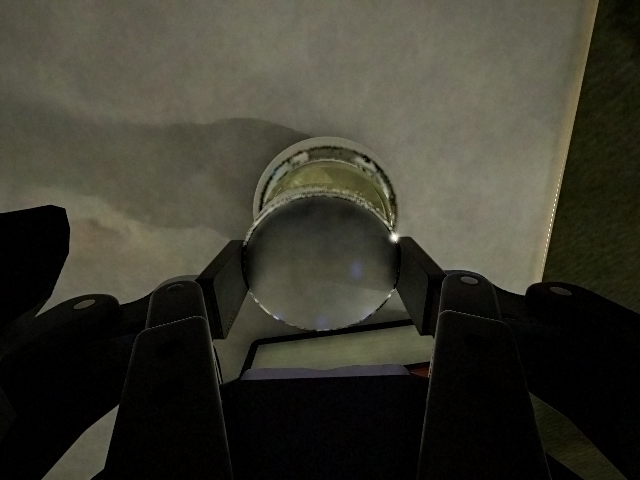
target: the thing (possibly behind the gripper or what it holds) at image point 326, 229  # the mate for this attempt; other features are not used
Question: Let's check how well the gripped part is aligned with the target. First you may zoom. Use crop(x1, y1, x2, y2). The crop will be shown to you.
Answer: crop(130, 80, 450, 400)
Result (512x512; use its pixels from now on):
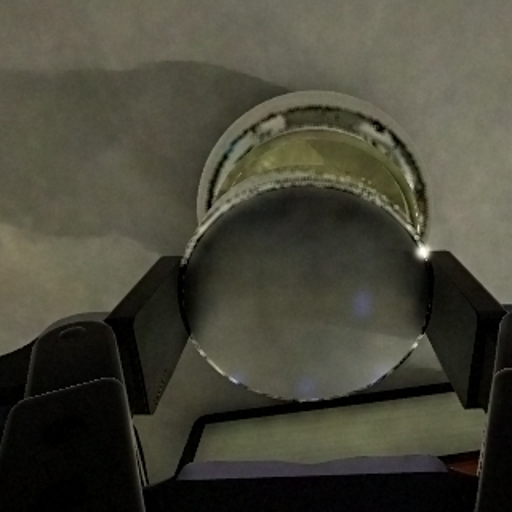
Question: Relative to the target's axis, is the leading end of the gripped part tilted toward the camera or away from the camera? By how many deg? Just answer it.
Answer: Toward, 5°
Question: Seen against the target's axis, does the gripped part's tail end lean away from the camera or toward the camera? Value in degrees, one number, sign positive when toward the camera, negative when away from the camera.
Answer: -5
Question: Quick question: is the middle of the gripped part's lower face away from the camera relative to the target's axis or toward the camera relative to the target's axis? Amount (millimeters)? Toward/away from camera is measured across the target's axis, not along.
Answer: Away, 8.2 mm
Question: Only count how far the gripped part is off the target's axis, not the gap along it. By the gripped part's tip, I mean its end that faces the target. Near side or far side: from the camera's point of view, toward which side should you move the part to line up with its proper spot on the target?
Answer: Near side
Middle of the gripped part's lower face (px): (305,280)
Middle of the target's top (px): (314,239)
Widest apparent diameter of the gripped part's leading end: 234 px
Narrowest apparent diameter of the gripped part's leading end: 207 px
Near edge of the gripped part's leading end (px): (307,164)
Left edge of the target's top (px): (208,238)
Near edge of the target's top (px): (316,128)
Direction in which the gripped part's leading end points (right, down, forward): [0.00, -0.42, 0.91]
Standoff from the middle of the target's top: 10.7 mm
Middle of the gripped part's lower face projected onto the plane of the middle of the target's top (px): (306,265)
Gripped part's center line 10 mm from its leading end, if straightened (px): (305,295)
